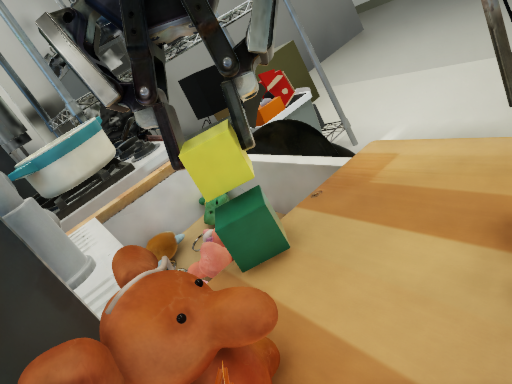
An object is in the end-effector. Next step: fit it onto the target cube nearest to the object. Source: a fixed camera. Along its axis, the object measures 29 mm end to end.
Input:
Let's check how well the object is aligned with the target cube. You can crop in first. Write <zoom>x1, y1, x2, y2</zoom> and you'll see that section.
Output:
<zoom>150, 110, 310, 270</zoom>
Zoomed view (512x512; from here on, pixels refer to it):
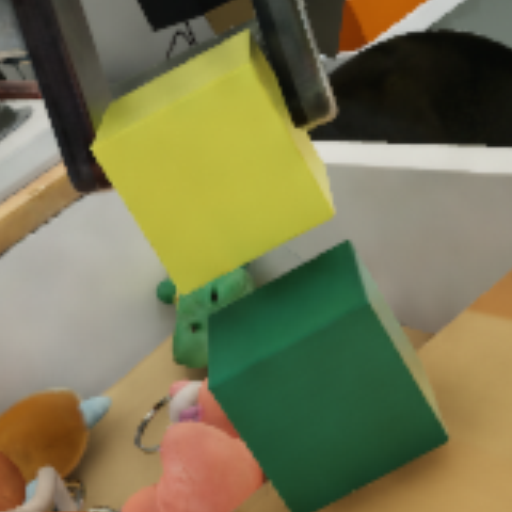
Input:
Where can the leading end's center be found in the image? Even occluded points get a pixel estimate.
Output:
(257, 229)
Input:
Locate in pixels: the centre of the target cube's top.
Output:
(281, 308)
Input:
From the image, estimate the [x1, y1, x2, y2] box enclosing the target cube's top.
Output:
[204, 236, 369, 389]
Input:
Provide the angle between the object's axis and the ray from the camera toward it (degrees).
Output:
73°
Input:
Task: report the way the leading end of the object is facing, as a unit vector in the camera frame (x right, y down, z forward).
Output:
[0.46, 0.82, 0.34]
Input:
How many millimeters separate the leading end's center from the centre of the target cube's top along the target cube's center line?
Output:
8.3 mm
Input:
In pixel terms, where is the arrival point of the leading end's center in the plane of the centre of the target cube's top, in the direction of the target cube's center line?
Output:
(281, 267)
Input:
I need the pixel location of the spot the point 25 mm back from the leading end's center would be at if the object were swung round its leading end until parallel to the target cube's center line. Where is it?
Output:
(184, 108)
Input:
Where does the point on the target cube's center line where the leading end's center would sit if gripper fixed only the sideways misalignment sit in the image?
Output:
(256, 268)
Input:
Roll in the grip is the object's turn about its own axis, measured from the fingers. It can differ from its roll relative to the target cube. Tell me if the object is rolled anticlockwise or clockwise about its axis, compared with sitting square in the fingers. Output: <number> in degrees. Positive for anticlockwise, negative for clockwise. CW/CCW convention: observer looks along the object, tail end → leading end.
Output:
2
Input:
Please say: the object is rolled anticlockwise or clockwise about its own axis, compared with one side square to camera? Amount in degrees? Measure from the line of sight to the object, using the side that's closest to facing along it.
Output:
clockwise, 9°
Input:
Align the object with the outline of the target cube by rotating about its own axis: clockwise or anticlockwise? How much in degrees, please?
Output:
anticlockwise, 1°
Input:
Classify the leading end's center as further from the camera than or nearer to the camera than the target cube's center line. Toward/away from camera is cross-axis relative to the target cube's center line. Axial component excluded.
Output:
further
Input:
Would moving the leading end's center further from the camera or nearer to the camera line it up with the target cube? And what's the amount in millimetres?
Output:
nearer, 17.1 mm
